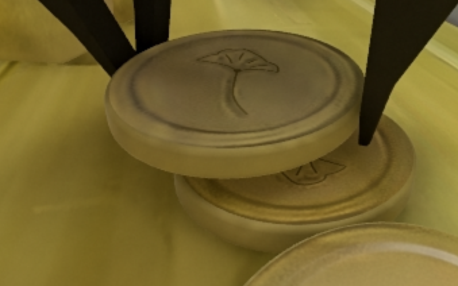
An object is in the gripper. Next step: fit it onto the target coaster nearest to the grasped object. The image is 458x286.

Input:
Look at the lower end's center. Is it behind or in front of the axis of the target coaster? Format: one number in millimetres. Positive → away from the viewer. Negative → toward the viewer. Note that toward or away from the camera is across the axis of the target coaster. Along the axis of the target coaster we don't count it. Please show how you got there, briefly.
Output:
Lower end at (247, 97), target coaster at (301, 140)
Gap along the axis ≈ 12.8 mm
Pushed straight on, it lands at (246, 130)
Its miss has a component of 10.4 px away from the viewer
Scale that way ≈ 1.58 px/mm
Offset = 10.4 / 1.58 = 6.6 mm
=> 6.6

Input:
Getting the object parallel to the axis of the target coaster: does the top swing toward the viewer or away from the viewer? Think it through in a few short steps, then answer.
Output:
If it were straight, the object would be seen about 63° from end-on
It's seen about 59° from end-on
Its top leans 63 - 59 = 4° toward the viewer, so its lower end points away from the viewer
=> Away
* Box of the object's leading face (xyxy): [108, 48, 364, 181]
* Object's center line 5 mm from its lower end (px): (246, 84)
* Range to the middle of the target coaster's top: 14.2 cm
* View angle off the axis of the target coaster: 57°
